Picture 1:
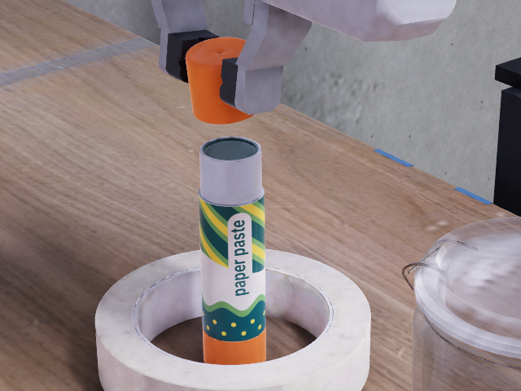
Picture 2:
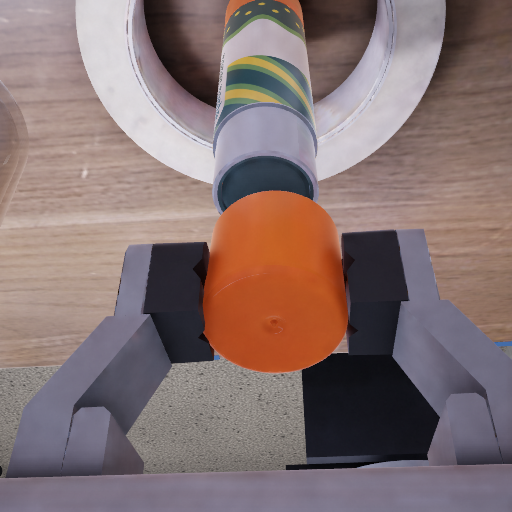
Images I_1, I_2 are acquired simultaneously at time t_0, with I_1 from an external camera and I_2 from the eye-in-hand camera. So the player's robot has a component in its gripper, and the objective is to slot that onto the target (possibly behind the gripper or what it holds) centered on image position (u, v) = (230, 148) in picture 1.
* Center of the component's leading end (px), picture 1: (226, 107)
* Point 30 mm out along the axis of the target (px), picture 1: (229, 76)
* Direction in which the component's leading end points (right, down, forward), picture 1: [0.10, 0.85, 0.52]
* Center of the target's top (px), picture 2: (265, 195)
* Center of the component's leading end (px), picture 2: (275, 245)
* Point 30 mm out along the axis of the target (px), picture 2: (266, 293)
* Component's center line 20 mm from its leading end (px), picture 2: (274, 309)
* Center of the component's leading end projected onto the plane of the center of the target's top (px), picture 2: (273, 195)
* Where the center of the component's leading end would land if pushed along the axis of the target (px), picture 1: (227, 146)
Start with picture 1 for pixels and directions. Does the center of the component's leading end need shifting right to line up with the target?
Yes
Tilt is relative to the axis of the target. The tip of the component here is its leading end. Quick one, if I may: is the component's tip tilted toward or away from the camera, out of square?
Away
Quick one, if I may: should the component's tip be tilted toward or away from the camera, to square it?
Toward
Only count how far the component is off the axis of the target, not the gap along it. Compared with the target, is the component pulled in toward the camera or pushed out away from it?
Pushed out
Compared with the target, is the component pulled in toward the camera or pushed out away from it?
Pushed out
